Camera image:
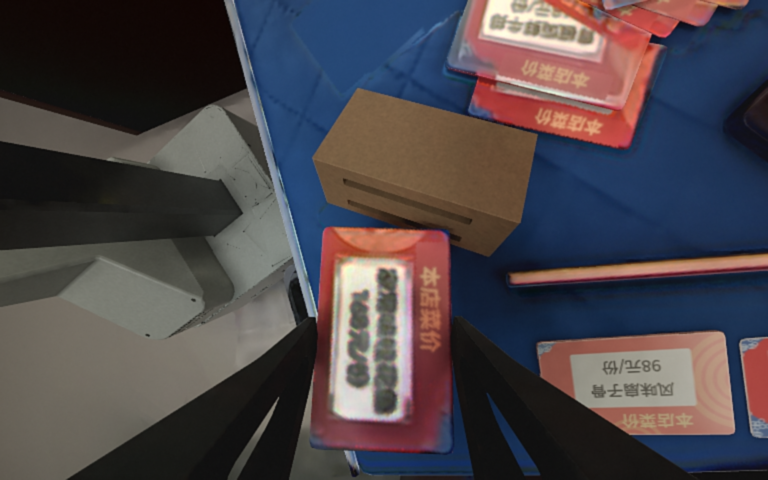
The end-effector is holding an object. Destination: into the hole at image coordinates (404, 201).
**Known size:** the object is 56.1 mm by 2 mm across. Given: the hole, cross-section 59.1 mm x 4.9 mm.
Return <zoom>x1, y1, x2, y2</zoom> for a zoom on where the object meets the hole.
<zoom>100, 50, 530, 480</zoom>
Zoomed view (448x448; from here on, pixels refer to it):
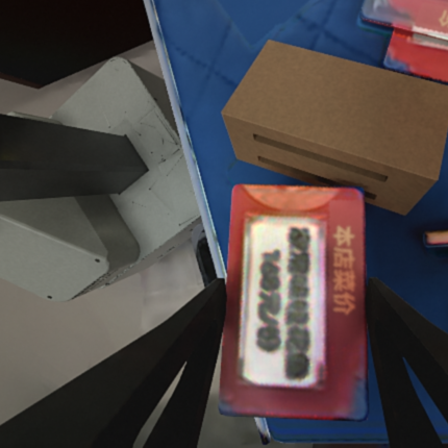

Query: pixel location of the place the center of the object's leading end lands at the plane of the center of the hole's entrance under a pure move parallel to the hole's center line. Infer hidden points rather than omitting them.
(307, 163)

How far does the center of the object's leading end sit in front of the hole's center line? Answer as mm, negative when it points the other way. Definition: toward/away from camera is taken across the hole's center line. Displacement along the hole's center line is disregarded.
-7.7

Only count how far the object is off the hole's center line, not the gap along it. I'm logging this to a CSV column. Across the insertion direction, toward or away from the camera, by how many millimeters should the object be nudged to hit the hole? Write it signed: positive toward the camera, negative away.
7.7

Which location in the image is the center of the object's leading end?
(298, 185)

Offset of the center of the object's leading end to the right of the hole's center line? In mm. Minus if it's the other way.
-2.8

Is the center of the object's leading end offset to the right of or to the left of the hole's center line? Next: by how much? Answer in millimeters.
left, 2.8 mm

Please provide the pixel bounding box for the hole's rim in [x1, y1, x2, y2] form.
[252, 133, 388, 182]

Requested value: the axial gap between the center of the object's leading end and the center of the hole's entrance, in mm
11.8 mm

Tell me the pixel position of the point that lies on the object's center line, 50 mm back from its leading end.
(295, 308)

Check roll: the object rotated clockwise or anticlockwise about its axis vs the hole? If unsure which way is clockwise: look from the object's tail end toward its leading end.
clockwise

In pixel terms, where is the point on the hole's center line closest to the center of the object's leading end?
(307, 180)

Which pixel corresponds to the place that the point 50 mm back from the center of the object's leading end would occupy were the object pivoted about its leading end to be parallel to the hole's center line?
(247, 300)

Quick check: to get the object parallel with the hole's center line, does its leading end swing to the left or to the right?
right

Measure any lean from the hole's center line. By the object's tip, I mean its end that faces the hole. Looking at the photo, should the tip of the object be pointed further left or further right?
It should be pointed further right.

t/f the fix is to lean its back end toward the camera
true

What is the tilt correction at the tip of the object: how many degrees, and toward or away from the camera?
13° away from the camera

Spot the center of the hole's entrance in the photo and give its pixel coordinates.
(317, 157)

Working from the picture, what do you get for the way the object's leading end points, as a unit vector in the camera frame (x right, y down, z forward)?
[0.02, -0.98, 0.18]
